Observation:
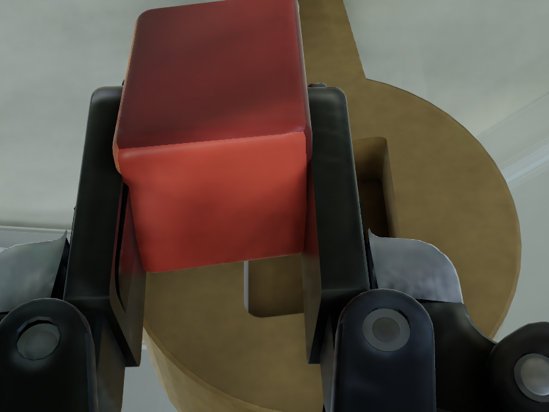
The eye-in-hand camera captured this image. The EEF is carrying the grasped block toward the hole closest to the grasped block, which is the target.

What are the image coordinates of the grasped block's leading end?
(228, 189)

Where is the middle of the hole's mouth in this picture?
(320, 220)

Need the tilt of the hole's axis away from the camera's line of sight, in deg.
32 deg

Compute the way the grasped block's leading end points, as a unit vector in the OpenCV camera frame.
[0.02, 0.78, 0.63]

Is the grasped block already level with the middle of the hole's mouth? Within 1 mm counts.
no

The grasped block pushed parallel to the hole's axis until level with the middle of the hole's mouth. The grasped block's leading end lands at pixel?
(240, 283)

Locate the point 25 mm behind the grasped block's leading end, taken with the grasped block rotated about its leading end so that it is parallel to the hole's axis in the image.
(216, 95)

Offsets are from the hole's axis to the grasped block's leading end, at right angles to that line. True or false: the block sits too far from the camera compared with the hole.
False

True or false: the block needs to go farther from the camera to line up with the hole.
True

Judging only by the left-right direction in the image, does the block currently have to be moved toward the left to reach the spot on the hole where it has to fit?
No

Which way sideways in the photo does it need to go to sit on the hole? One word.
right

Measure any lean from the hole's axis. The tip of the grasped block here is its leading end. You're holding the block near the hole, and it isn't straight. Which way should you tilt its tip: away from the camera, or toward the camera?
away

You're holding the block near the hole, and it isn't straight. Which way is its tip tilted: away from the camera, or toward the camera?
toward
